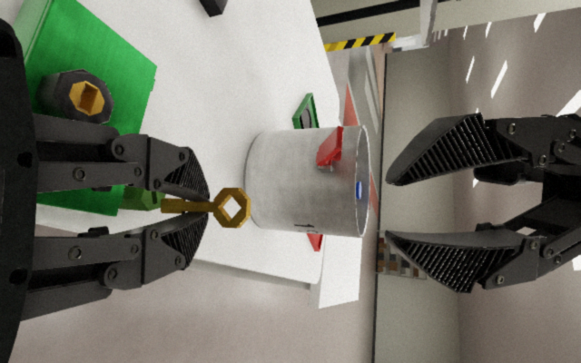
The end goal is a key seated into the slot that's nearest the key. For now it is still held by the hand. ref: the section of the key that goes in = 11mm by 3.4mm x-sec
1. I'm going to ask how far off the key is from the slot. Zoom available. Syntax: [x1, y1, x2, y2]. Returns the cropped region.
[130, 150, 230, 250]
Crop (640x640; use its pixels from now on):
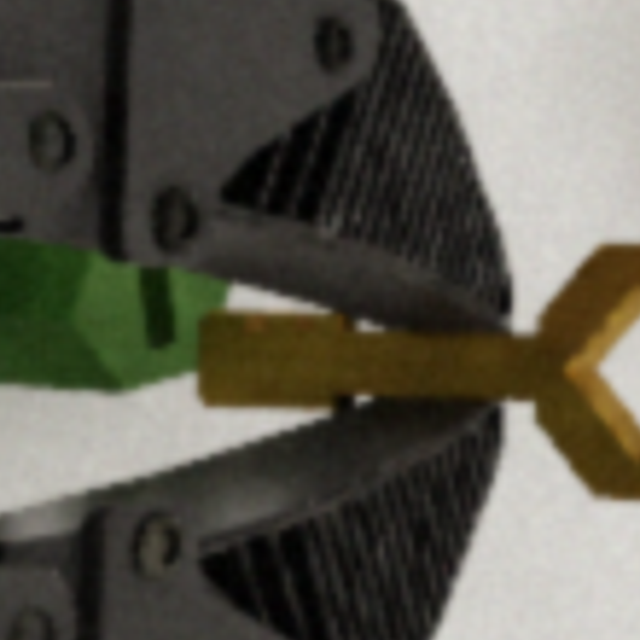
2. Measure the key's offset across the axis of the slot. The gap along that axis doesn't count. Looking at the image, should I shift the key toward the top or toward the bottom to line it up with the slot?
Shift it toward the top of the image.
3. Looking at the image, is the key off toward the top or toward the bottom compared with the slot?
It's off toward the bottom of the image.
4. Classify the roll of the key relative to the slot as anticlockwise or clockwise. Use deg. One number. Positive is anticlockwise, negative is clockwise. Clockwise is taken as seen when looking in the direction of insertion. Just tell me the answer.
-13
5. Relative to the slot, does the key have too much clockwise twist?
Yes.
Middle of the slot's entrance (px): (157, 297)
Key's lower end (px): (201, 357)
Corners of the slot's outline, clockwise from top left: (135, 251), (165, 244), (178, 342), (148, 351)
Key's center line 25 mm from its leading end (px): (370, 362)
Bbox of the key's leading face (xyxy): [190, 313, 211, 402]
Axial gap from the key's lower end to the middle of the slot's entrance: 0.0045 m
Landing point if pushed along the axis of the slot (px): (171, 355)
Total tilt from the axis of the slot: 2 deg
